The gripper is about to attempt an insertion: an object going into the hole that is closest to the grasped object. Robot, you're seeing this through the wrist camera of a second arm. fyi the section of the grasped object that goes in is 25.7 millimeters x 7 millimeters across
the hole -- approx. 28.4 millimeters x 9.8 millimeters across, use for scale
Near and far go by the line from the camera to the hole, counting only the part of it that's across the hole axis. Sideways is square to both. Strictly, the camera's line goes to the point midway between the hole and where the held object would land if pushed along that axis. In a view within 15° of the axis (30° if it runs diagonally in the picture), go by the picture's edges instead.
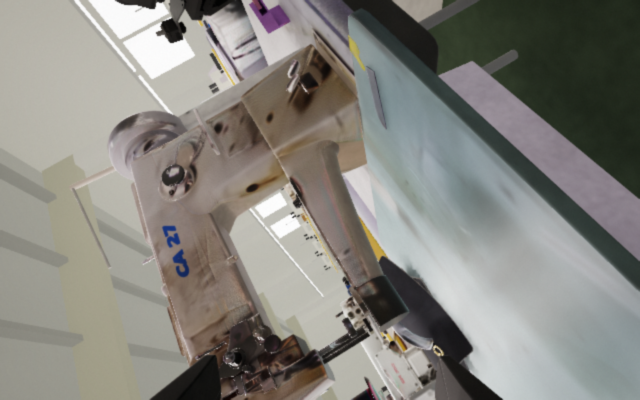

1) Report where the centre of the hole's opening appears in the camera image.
(260, 7)

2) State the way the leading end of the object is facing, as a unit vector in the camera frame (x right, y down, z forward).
[0.29, 0.19, 0.94]

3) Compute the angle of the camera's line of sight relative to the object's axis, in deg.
46

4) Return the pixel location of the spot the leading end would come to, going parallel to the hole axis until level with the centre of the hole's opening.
(259, 7)
